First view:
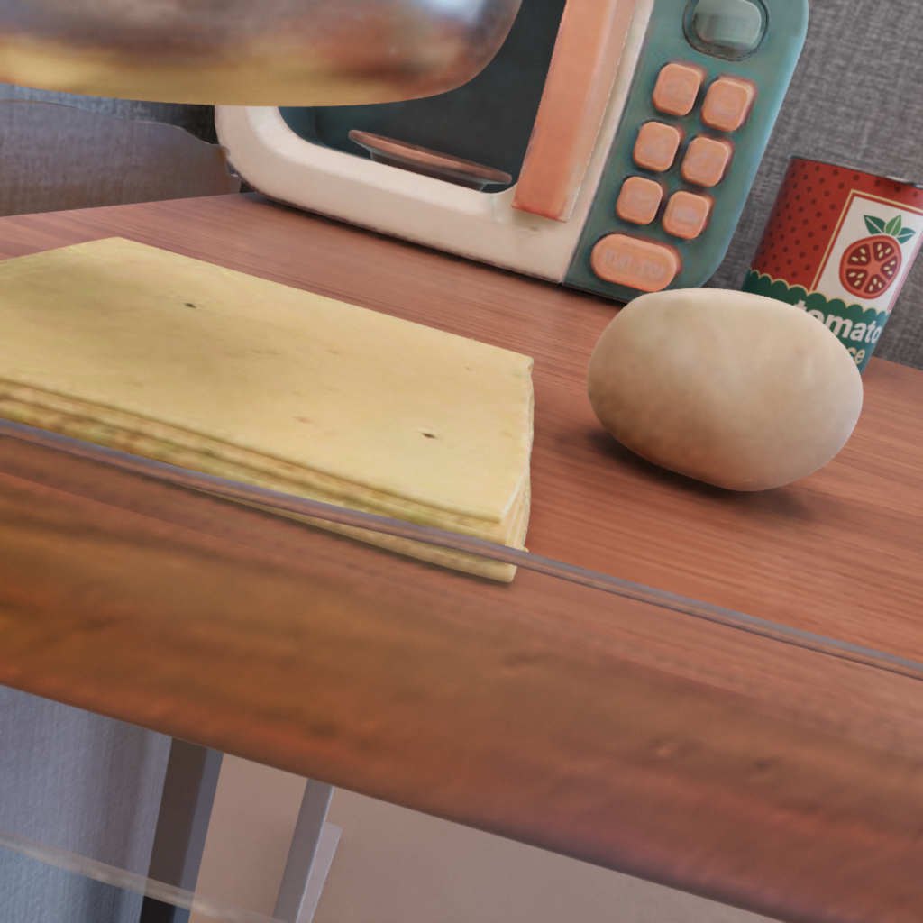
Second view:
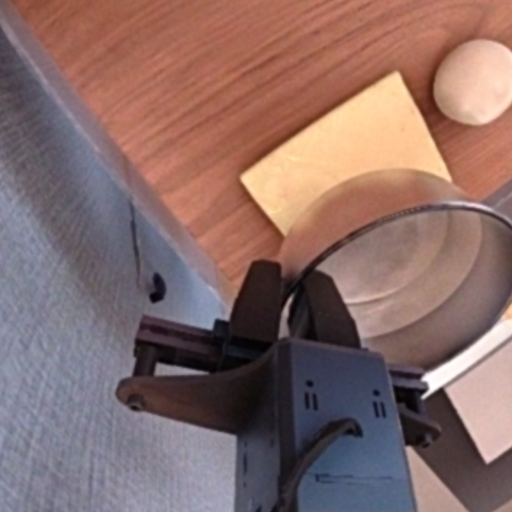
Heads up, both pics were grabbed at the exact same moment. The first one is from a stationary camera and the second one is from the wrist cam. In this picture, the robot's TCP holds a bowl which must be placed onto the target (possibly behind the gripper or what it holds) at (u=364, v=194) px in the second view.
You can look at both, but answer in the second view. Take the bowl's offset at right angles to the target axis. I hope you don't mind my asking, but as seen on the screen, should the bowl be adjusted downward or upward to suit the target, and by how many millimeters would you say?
Upward, 10 mm
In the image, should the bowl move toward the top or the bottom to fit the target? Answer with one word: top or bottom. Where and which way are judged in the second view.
top
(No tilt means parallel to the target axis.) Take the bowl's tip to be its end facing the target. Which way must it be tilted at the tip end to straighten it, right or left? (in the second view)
left
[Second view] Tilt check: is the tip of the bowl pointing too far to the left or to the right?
right
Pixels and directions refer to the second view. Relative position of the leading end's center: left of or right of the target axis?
Left
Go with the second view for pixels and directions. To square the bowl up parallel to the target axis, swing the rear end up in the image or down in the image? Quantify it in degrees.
14° up
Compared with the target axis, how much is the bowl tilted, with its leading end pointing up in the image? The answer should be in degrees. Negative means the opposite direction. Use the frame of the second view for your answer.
14
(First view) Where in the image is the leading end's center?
(212, 66)
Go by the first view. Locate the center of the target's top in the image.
(260, 335)
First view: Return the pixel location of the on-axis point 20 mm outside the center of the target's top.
(279, 230)
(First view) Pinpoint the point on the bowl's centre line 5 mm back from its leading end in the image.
(209, 33)
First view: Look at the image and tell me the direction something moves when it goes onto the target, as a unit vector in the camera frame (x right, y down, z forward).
[-0.26, 0.90, 0.35]
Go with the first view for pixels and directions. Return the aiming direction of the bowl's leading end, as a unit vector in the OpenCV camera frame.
[-0.08, 0.85, 0.52]
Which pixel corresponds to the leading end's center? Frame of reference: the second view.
(371, 244)
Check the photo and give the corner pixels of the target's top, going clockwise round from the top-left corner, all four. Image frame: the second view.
(237, 180), (400, 70), (464, 207), (330, 302)
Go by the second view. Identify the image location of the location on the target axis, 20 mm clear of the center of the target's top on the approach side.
(377, 206)
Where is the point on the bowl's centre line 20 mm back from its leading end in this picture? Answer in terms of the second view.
(385, 272)
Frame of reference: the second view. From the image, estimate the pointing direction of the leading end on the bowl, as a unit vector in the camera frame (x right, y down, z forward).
[-0.21, -0.64, 0.74]
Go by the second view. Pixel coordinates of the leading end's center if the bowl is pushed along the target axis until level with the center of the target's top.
(343, 212)
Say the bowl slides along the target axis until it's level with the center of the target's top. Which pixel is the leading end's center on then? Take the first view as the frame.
(175, 313)
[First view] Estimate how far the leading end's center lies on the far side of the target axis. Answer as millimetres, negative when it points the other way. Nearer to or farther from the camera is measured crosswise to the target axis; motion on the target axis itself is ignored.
4
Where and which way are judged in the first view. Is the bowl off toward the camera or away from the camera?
away from the camera
